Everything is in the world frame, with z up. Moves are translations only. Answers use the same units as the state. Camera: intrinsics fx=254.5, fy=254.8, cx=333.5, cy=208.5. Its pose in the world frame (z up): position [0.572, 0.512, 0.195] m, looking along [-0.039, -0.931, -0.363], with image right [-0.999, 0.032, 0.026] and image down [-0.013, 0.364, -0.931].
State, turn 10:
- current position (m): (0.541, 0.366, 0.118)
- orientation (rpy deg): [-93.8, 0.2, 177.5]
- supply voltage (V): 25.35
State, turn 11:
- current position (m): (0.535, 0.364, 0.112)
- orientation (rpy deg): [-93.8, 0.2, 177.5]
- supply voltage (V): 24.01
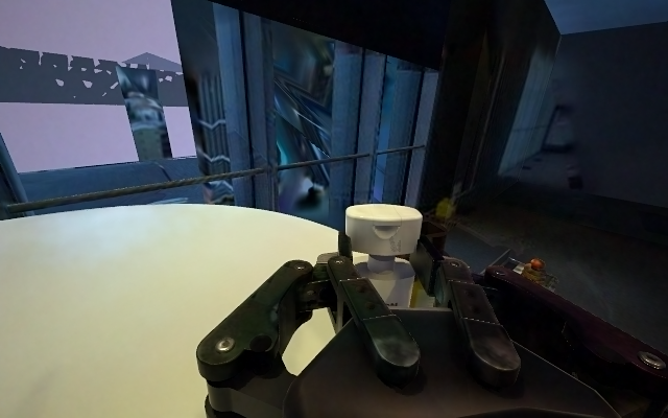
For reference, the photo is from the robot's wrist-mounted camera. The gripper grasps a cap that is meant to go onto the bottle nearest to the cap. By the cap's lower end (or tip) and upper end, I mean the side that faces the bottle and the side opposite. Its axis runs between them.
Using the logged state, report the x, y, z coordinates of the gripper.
(0.535, 0.364, 0.112)
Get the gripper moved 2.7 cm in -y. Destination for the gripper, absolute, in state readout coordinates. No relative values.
(0.535, 0.337, 0.112)
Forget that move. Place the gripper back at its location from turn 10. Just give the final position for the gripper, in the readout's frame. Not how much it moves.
(0.541, 0.366, 0.118)
